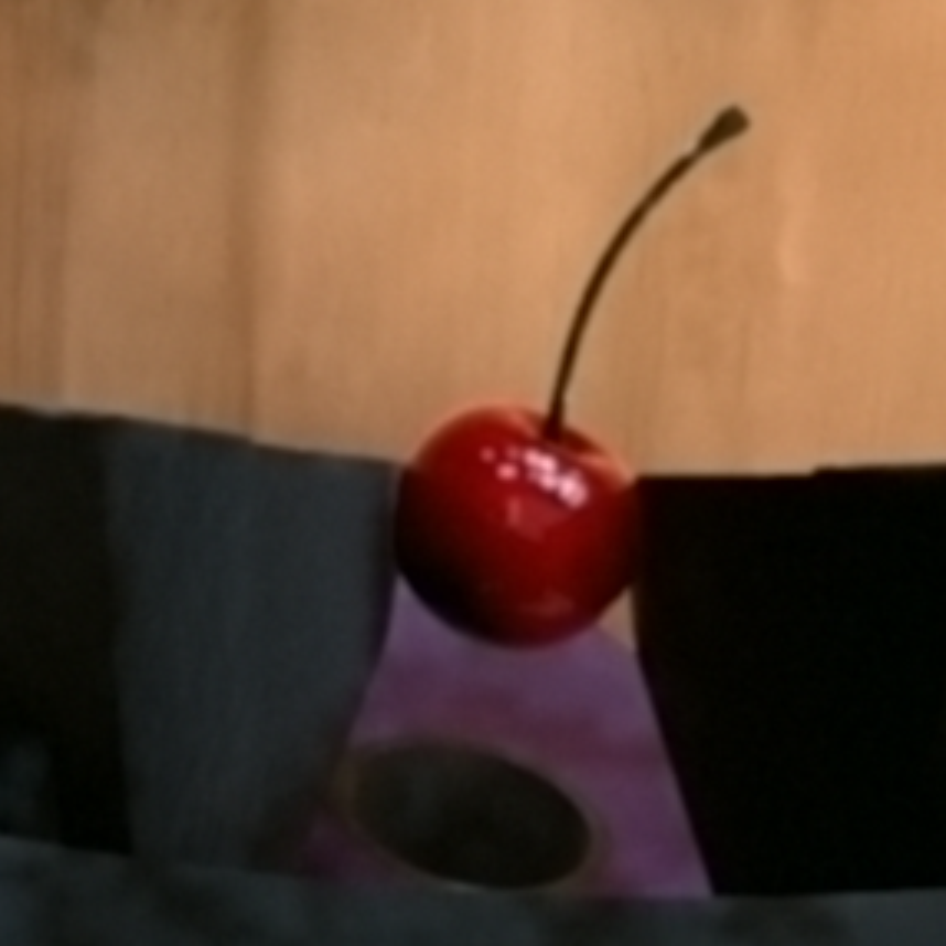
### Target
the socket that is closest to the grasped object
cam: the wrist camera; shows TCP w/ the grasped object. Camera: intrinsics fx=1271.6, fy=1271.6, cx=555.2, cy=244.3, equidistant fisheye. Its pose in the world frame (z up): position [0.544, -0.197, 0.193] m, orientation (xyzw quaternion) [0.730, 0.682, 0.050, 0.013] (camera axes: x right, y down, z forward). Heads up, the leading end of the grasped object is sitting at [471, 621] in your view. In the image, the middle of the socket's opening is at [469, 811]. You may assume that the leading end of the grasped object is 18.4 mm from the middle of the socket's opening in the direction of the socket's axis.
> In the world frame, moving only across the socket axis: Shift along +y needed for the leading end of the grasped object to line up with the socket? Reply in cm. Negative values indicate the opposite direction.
0.4
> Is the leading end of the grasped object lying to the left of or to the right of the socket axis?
left
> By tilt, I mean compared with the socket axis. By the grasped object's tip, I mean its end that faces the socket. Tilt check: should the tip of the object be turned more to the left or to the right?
right
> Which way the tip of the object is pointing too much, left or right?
It points too much to the left.
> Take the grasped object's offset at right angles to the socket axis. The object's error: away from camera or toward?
Away from the camera.
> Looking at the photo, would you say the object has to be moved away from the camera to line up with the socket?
No
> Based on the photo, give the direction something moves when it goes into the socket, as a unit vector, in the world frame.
[0.96, -0.29, 0.00]
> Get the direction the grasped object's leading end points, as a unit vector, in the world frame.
[0.88, -0.46, -0.04]
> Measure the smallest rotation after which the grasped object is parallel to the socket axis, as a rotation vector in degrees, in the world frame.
[-1, -2, 11]
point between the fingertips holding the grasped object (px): [517, 497]
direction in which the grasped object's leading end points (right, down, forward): [-0.41, 0.91, 0.09]
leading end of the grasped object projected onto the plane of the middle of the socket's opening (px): [433, 784]
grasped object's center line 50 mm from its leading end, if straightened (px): [591, 99]
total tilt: 11°
